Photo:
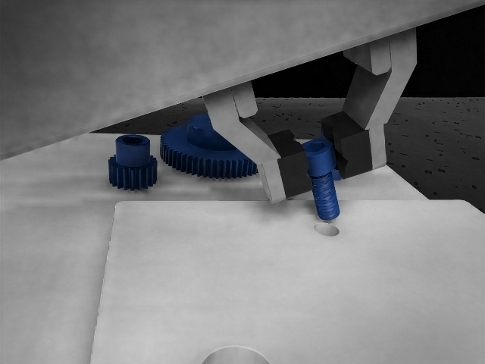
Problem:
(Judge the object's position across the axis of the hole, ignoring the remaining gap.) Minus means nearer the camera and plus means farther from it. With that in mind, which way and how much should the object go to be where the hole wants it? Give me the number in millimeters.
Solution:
-7 mm

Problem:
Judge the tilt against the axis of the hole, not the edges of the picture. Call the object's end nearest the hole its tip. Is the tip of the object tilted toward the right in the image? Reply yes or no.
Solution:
yes

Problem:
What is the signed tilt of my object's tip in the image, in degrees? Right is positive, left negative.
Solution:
20°

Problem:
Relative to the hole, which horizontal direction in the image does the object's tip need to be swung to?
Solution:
Left

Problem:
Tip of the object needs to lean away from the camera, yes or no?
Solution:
No
